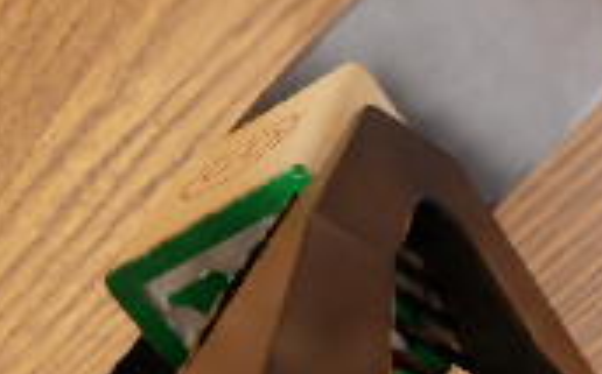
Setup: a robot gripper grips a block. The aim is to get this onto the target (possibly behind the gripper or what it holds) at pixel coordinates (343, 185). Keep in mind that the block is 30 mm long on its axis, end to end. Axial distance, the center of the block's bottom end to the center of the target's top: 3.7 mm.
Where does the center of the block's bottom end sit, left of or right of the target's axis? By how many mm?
Right, 0.1 mm
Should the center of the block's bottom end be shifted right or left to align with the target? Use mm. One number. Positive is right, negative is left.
-0.1
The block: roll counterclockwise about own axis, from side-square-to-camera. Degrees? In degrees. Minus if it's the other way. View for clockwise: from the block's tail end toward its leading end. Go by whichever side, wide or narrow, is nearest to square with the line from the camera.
-32
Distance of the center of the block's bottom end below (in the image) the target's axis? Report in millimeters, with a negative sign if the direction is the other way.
0.6
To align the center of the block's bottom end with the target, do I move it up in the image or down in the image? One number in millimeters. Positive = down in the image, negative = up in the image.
-0.6
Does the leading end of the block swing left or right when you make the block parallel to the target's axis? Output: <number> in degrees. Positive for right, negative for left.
8
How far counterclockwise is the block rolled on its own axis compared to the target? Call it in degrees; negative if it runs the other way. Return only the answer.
-15
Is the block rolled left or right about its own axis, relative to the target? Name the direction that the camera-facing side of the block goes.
Right
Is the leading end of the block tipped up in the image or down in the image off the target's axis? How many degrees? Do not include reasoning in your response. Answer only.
Up, 6 degrees
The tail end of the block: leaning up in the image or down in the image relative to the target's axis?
Down
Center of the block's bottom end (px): (333, 199)
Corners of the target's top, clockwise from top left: (295, 56), (472, 230), (388, 308), (220, 142)
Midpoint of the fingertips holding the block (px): (311, 227)
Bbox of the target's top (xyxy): [220, 56, 472, 308]
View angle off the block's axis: 31 degrees
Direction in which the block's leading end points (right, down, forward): [0.19, -0.44, 0.88]
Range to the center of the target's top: 16.7 cm
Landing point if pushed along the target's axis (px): (343, 189)
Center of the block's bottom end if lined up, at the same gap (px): (333, 195)
